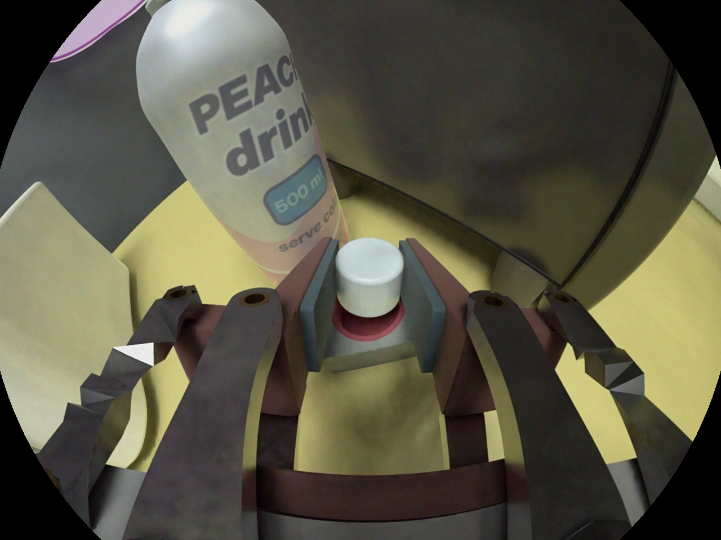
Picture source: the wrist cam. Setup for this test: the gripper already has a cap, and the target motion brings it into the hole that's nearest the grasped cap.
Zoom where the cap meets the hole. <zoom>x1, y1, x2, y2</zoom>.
<zoom>290, 230, 450, 390</zoom>
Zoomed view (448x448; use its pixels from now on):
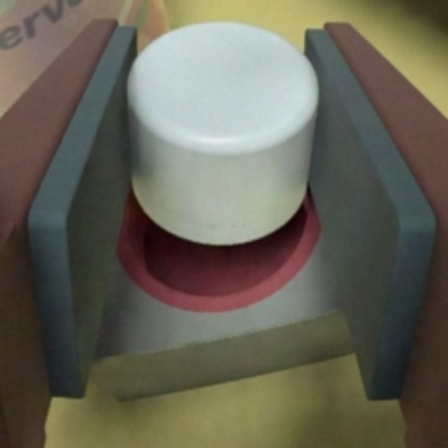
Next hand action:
Tilt the cap's back end 14° left and 8° closer to the camera, pivoting on its bottom. Move the cap 2.5 mm left. Then slide it straight in.
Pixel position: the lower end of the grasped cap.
(219, 174)
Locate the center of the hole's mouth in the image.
(215, 209)
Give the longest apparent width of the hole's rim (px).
185
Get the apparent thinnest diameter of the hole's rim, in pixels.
162
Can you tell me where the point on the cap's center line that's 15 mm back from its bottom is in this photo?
(222, 102)
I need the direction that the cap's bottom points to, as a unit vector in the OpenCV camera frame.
[0.00, 0.72, 0.70]
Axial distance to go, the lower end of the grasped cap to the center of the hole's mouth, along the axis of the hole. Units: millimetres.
11.6 mm
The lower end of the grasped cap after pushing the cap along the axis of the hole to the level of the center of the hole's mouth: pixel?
(231, 208)
